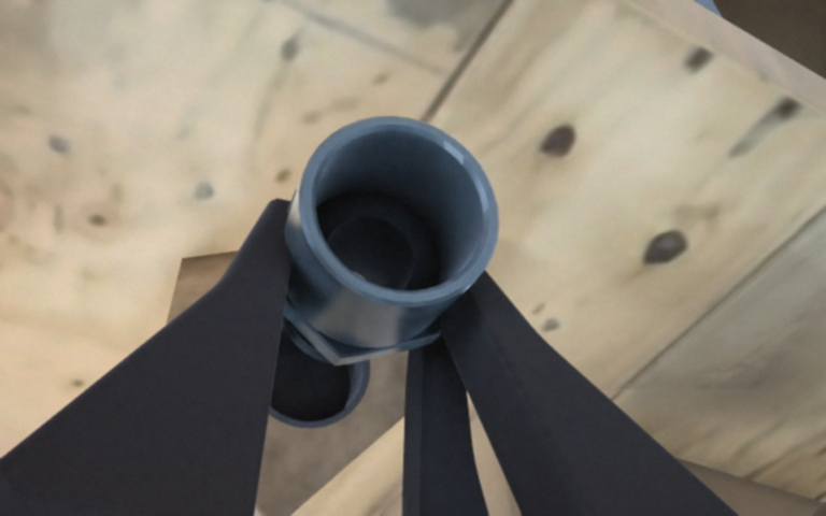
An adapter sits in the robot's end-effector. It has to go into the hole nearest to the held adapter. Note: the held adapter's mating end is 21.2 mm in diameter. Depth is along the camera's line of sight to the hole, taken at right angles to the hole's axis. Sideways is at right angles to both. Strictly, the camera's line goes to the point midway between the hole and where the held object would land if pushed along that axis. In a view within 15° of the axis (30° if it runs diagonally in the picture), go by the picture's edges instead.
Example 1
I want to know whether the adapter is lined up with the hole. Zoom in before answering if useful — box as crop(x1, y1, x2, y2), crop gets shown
crop(120, 96, 540, 516)
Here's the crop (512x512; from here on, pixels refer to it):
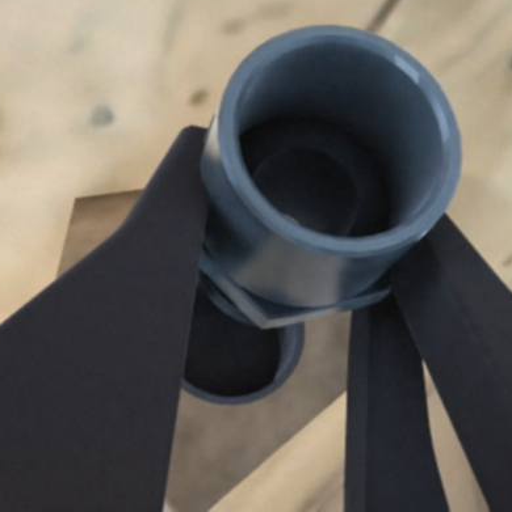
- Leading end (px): (267, 255)
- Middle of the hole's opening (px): (230, 328)
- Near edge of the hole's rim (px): (197, 388)
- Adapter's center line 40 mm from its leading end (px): (339, 143)
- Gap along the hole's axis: 33.2 mm
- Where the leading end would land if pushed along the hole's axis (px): (232, 318)
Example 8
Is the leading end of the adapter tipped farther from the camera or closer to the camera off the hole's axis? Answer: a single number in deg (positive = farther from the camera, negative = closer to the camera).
1
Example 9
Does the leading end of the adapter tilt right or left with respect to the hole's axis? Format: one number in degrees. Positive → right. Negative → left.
-1
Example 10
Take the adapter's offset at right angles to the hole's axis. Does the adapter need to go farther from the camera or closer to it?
Closer to the camera, by 1.8 mm.
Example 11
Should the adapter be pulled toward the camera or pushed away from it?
pulled
